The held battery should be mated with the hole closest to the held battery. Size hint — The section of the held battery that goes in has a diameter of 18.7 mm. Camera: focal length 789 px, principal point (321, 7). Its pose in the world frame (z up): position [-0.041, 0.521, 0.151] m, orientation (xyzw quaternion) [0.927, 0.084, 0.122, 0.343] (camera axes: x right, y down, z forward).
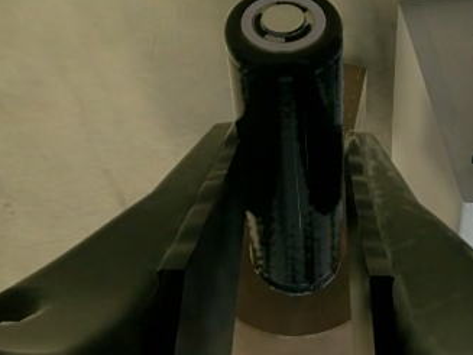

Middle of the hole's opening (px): (297, 245)
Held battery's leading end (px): (297, 256)
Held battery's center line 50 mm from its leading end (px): (288, 89)
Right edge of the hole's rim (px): (345, 240)
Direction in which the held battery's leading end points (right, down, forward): [0.01, 0.76, 0.65]
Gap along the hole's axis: 10 mm
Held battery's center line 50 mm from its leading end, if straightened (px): (284, 95)
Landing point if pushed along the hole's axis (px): (299, 282)
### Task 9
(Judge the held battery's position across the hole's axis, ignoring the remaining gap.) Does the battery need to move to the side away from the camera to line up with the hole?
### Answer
Yes
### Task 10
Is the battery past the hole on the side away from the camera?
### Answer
No
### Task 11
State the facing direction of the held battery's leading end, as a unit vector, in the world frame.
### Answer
[0.25, -0.97, 0.02]
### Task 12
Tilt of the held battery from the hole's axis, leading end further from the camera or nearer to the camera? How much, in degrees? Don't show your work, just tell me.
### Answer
Nearer, 1°
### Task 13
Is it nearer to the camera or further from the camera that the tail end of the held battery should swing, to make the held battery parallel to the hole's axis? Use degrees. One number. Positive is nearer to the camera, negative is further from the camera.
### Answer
1
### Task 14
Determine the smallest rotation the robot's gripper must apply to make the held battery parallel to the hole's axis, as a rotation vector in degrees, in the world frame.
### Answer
[1, 0, 1]
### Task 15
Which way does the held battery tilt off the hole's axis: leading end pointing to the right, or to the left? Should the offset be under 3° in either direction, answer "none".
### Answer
none
